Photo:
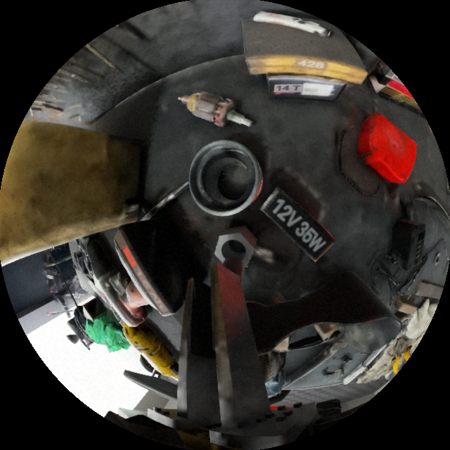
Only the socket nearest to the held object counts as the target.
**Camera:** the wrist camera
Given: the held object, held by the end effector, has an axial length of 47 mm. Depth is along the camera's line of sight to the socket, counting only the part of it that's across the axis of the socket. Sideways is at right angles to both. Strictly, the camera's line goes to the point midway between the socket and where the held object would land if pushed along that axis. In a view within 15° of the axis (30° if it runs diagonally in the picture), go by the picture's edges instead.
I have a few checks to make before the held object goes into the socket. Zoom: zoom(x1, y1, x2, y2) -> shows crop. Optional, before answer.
zoom(200, 220, 300, 320)
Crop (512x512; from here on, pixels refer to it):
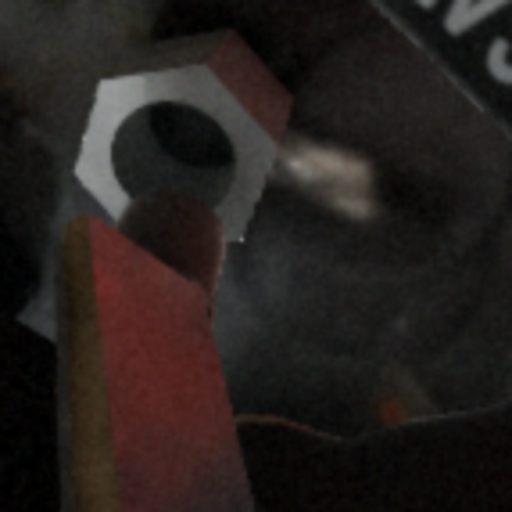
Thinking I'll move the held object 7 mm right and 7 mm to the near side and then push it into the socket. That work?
Not yet. That move goes the wrong way. Tilt the held object's tail end 4.5 degrees left and 3.5 degrees to the near side, pivoting on its leading end. Move the held object 7 mm left and 7 mm to the near side. Then guide it straight in.
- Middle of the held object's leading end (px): (171,237)
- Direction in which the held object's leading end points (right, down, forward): [0.24, -0.27, 0.93]
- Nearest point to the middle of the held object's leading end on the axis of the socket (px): (155,186)
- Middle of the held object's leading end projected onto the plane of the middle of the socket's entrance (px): (186,209)
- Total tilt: 5.7 degrees
